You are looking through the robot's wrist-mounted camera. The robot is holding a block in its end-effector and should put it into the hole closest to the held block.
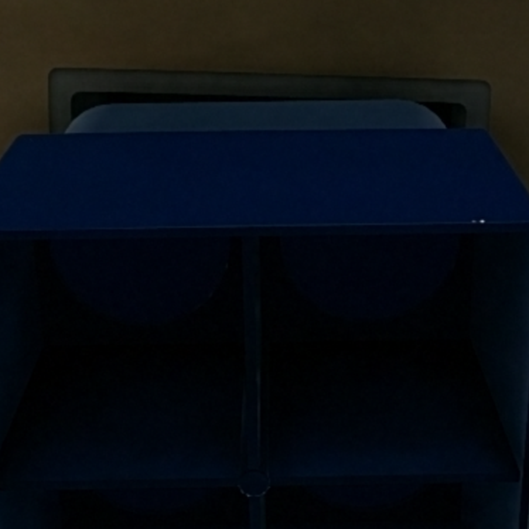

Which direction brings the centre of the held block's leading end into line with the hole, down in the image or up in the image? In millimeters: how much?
down, 3 mm

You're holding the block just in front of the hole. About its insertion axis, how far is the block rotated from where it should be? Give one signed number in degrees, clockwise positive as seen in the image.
-2°

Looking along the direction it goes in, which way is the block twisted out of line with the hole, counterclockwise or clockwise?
It's twisted 2° counterclockwise out of line.

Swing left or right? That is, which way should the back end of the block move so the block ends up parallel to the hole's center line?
left

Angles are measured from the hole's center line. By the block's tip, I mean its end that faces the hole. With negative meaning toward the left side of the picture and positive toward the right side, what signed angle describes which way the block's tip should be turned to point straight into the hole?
+4°

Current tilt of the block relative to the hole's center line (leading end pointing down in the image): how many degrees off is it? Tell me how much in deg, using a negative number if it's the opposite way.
-10

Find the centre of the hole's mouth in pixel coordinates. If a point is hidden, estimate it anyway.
[262, 290]

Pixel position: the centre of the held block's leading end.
[259, 284]

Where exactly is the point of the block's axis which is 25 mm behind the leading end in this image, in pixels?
[258, 354]

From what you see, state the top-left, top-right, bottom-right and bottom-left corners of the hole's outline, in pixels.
[70, 90], [467, 102], [444, 479], [76, 461]

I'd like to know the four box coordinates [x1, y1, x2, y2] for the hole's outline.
[70, 90, 467, 479]

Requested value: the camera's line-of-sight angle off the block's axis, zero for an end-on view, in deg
23°

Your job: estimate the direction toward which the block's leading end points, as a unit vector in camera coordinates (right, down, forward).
[-0.02, -0.37, 0.93]

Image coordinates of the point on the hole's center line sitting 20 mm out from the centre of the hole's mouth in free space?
[252, 321]

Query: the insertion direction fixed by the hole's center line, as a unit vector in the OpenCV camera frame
[0.06, -0.21, 0.98]

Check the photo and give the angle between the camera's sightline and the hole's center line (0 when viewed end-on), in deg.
15°

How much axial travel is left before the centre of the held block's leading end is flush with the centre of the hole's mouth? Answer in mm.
Hard to tell from nearly end-on: roughly 1 to 21 mm. A side view would help.

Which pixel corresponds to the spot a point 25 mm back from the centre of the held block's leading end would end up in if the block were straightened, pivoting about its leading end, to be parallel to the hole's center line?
[243, 325]

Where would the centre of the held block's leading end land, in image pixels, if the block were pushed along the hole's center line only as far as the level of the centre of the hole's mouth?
[262, 274]
